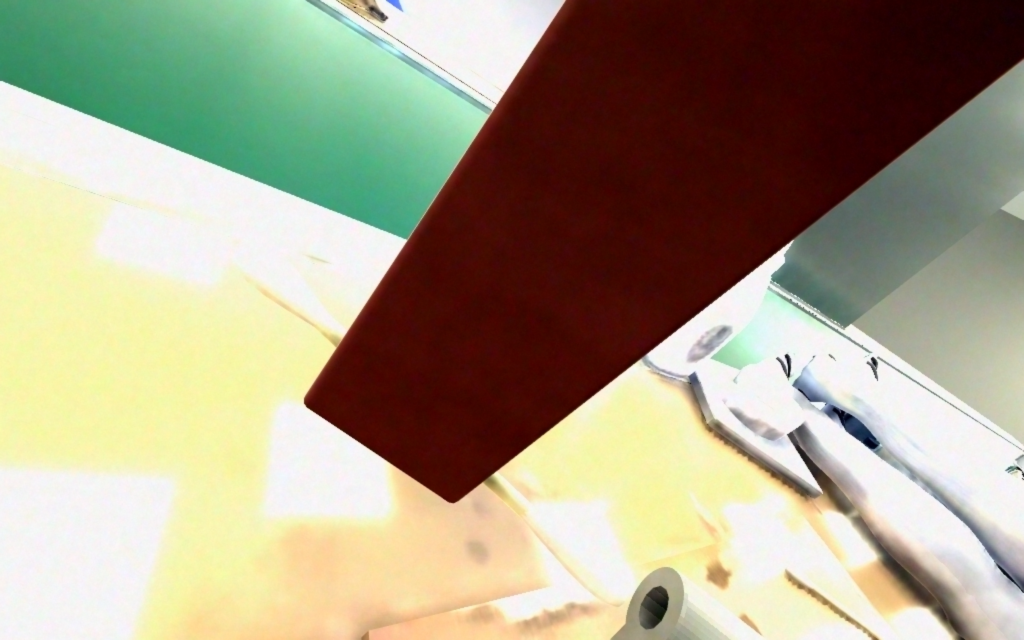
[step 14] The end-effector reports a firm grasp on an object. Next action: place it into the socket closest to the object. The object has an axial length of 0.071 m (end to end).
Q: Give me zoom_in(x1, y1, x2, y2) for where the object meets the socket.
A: zoom_in(490, 370, 760, 640)
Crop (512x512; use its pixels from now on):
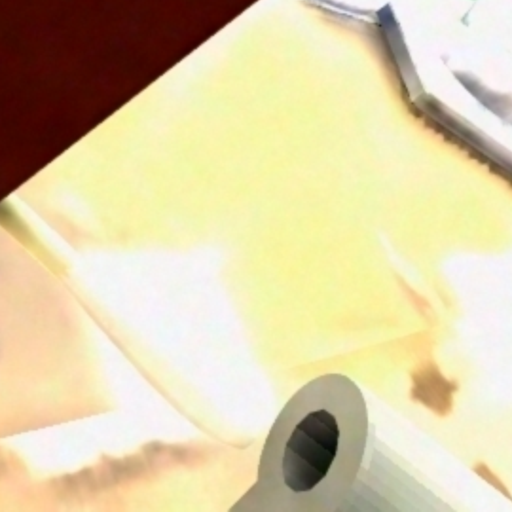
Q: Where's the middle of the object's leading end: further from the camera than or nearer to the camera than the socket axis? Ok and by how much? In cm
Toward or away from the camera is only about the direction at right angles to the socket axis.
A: 0.21 cm further
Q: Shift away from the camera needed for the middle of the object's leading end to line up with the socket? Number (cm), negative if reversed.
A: -0.21
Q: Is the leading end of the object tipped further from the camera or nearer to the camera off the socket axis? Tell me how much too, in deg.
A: 15 degrees further
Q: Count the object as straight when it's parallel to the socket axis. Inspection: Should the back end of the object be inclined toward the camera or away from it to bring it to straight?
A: The back end should be inclined 15° away from the camera.
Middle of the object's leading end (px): (251, 437)
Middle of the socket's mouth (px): (309, 449)
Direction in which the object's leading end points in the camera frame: [0.66, 0.71, 0.24]
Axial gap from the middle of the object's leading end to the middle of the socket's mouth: 0.33 cm
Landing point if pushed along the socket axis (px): (284, 463)
